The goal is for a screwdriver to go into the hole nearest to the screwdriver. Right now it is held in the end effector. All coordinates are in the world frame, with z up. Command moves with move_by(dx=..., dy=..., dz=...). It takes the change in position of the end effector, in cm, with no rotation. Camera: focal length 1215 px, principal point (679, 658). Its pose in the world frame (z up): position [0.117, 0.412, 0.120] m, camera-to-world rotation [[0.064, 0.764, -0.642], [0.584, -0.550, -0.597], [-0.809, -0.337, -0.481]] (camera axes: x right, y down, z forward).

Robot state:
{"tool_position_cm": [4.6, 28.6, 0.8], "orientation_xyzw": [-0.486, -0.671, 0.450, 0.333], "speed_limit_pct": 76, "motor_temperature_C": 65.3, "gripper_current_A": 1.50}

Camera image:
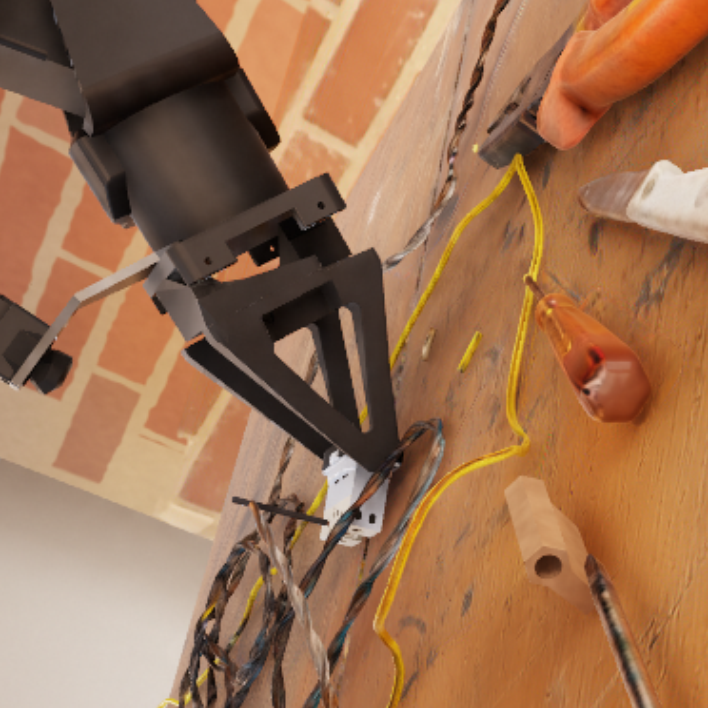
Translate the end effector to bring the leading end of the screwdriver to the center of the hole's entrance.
move_by(dx=0.2, dy=-0.7, dz=0.7)
